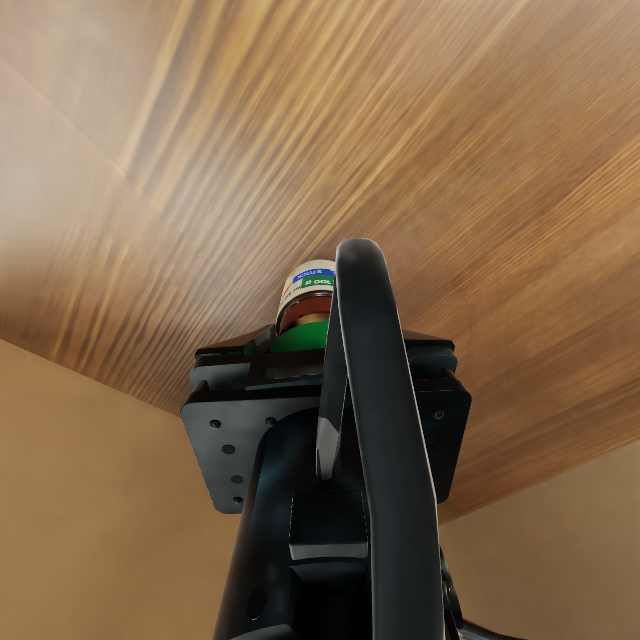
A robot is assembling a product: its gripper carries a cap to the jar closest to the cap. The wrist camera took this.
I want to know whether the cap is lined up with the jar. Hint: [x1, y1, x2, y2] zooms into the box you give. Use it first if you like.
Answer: [250, 250, 430, 430]
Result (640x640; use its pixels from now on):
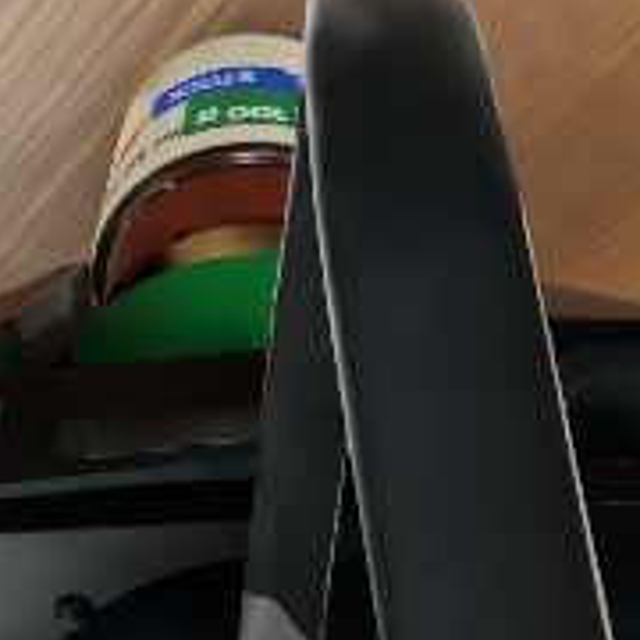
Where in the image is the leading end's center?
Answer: (261, 381)
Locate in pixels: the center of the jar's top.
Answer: (255, 350)
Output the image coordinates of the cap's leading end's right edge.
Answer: (448, 375)
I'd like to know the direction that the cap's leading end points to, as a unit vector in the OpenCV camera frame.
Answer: [-0.02, -0.72, 0.69]
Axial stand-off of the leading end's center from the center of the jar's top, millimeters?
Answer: 9.5 mm
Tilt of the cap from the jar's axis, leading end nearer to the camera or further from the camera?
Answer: Nearer
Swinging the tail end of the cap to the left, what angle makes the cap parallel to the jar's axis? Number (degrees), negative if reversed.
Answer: 0
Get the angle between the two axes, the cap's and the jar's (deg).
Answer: 13
